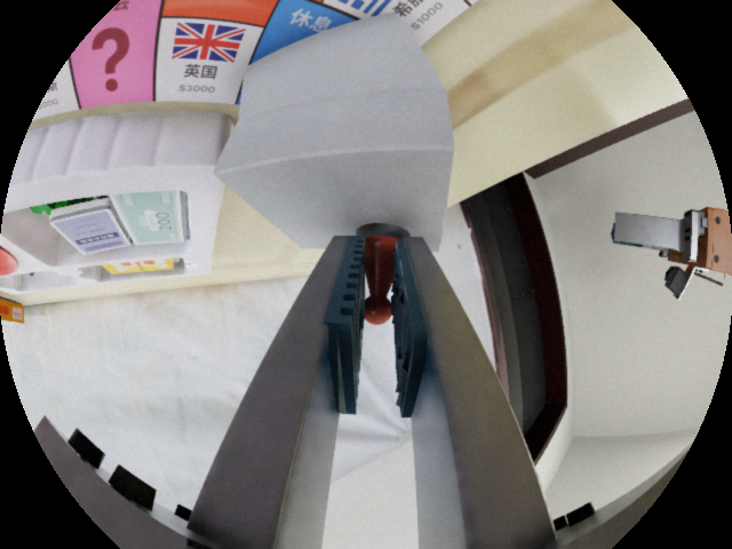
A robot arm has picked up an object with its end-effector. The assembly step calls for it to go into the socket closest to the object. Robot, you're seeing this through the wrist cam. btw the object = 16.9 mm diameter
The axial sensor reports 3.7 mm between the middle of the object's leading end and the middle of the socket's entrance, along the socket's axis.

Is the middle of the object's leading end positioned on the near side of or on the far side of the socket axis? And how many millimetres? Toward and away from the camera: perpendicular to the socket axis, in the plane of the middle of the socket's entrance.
Near side, 2 mm

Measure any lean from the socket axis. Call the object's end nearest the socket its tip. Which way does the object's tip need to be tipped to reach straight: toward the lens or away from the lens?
Away from the lens, by 6°.

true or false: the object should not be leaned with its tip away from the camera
false
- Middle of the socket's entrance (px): (383, 235)
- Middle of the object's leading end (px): (383, 243)
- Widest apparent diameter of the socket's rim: 55 px
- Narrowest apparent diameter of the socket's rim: 22 px
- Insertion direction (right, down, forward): [0.10, -0.96, 0.25]
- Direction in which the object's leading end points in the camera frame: [0.10, -0.98, 0.15]
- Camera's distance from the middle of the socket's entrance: 8.6 cm
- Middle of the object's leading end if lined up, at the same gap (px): (382, 245)
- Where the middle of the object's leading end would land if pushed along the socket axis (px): (384, 233)
